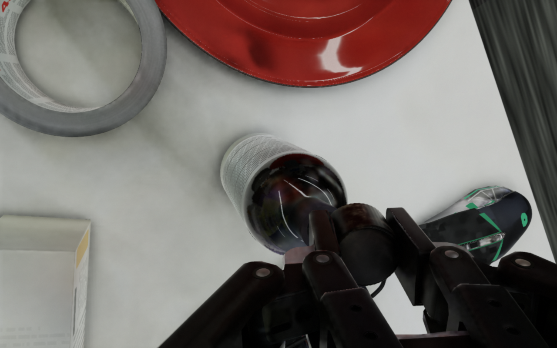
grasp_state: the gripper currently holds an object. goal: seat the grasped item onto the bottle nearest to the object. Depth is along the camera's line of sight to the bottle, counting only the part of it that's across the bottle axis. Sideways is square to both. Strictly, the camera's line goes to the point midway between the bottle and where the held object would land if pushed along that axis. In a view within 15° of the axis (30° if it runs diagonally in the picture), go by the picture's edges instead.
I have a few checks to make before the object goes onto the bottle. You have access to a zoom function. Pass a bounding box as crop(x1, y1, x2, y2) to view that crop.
crop(270, 130, 420, 280)
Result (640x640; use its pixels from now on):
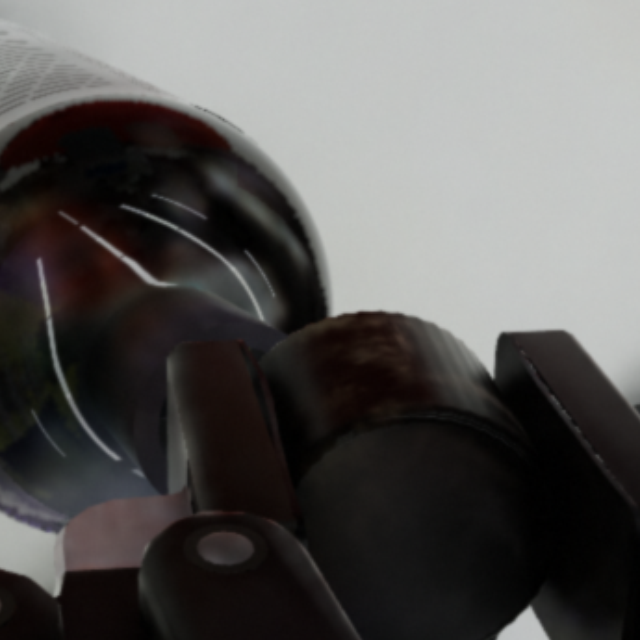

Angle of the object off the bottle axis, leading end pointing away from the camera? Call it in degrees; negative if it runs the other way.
6

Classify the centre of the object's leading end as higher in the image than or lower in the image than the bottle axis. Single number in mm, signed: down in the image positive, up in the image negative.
-7.6

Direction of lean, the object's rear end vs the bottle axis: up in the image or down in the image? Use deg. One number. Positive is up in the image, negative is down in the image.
-15

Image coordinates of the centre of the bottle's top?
(230, 420)

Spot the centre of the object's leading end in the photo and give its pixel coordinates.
(362, 433)

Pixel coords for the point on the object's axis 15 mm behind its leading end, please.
(396, 514)

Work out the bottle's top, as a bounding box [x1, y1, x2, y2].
[134, 321, 324, 515]

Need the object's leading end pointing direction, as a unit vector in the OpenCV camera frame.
[-0.03, -0.35, 0.94]

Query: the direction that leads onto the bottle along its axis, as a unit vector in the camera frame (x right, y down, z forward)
[-0.28, -0.22, 0.93]

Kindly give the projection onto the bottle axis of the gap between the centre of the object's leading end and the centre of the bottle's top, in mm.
19.8

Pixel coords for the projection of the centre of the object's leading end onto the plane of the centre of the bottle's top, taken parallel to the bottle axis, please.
(278, 369)
